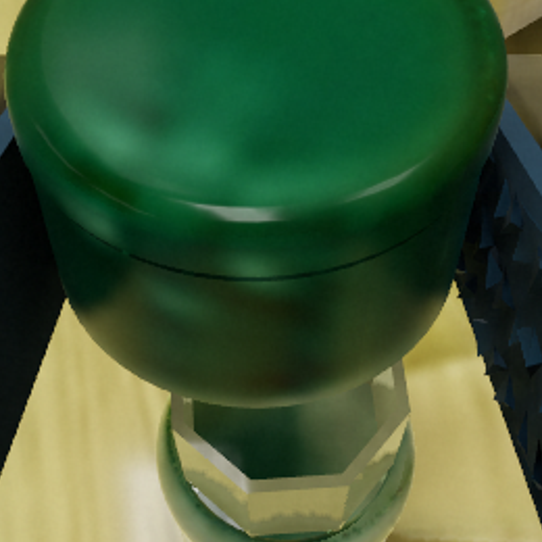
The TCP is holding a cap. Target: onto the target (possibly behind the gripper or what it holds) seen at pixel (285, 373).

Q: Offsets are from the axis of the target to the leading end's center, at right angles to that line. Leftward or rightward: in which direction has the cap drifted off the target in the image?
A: Leftward
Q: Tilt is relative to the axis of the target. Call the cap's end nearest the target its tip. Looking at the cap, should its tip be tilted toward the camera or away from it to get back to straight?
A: away
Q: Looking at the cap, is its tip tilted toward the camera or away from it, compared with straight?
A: toward
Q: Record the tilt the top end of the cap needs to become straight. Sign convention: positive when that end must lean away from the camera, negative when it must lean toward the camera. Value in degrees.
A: -8°
